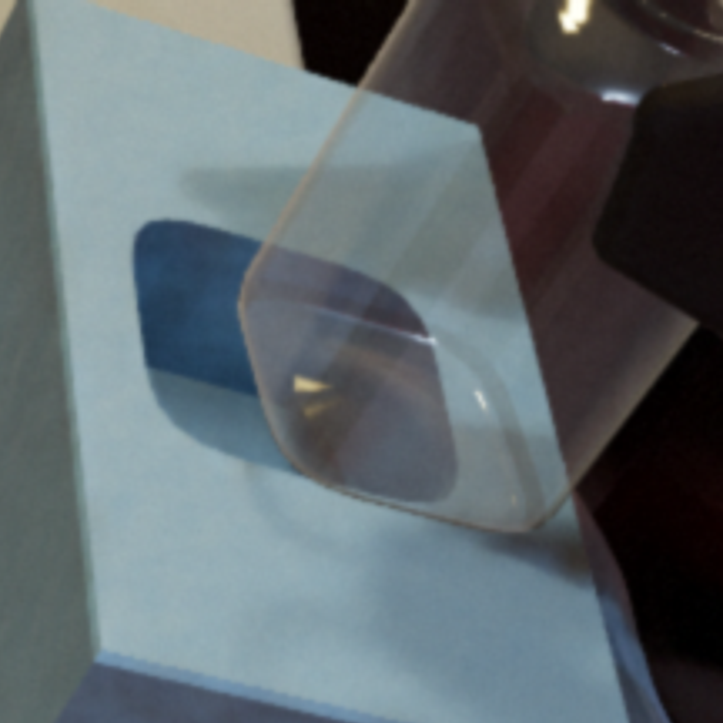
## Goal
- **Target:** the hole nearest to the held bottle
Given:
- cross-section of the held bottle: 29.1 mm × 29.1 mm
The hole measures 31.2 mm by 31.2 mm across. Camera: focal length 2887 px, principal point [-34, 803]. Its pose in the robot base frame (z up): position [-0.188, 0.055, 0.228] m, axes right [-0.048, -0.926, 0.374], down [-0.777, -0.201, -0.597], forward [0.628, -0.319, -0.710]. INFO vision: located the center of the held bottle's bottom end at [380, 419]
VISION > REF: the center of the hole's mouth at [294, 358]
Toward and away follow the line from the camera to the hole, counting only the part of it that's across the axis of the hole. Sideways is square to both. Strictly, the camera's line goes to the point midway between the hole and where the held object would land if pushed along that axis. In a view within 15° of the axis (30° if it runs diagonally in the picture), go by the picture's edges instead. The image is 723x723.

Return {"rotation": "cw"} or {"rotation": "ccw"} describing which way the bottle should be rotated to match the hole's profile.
{"rotation": "cw"}
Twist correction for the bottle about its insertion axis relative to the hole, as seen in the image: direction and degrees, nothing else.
clockwise 2.3°
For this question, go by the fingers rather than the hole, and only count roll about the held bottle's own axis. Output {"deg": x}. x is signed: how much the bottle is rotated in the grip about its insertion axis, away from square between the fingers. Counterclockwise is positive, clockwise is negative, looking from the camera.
{"deg": 3.5}
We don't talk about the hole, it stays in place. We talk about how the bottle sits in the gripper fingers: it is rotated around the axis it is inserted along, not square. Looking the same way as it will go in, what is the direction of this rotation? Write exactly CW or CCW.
CCW
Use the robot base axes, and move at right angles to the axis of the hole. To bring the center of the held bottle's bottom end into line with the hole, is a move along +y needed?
Yes
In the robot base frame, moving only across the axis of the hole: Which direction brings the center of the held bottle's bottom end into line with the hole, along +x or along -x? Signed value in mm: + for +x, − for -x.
6.8
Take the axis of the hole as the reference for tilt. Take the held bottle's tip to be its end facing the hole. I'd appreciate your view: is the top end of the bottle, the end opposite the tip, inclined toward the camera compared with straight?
No
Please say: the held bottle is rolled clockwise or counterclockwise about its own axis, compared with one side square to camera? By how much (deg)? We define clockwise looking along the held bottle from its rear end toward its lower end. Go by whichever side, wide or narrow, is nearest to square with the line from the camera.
32.4 degrees counterclockwise
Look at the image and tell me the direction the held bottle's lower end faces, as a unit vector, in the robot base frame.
[-0.06, 0.03, -1.00]
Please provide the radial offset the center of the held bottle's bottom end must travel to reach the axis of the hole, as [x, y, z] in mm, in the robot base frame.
[6.8, 7.1, 0.0]
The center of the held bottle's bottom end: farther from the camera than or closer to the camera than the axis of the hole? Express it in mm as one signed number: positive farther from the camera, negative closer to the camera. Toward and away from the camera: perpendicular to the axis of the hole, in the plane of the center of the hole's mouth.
-2.5
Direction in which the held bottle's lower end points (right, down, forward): [-0.39, 0.64, 0.66]
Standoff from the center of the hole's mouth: 1.3 mm
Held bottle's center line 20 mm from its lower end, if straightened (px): [493, 255]
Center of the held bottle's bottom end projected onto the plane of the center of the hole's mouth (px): [373, 429]
